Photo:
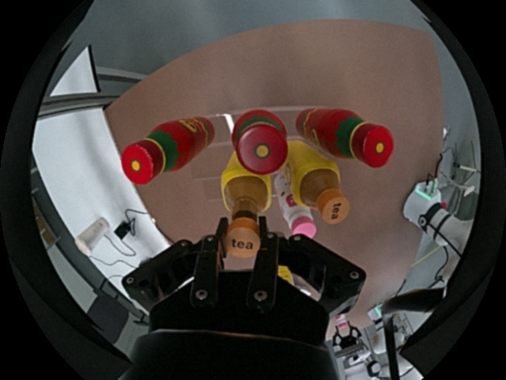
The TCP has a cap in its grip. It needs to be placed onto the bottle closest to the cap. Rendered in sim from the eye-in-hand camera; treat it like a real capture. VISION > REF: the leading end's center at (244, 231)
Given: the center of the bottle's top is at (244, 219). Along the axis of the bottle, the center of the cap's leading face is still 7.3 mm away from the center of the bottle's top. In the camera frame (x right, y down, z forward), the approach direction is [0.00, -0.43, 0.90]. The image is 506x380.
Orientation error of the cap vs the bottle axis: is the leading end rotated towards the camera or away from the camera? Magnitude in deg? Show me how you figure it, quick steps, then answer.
If it were straight, the cap would be seen about 39° from end-on
It's seen about 30° from end-on
Its tail end leans 39 - 30 = 9° towards the camera, so its leading end points away from the camera
So: away, 9 deg
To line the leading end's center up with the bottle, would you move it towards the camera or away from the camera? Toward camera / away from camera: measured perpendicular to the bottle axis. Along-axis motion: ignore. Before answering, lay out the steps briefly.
Leading end at (244, 231), bottle at (244, 219)
Gap along the axis ≈ 7.3 mm
Pushed straight on, it lands at (244, 226)
Its miss has a component of 7.2 px away from the camera
Scale that way ≈ 0.83 px/mm
Offset = 7.2 / 0.83 = 8.7 mm
So: towards
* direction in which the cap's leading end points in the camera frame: [0.01, -0.28, 0.96]
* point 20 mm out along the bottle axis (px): (243, 233)
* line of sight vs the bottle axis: 36 deg
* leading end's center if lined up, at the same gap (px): (244, 224)
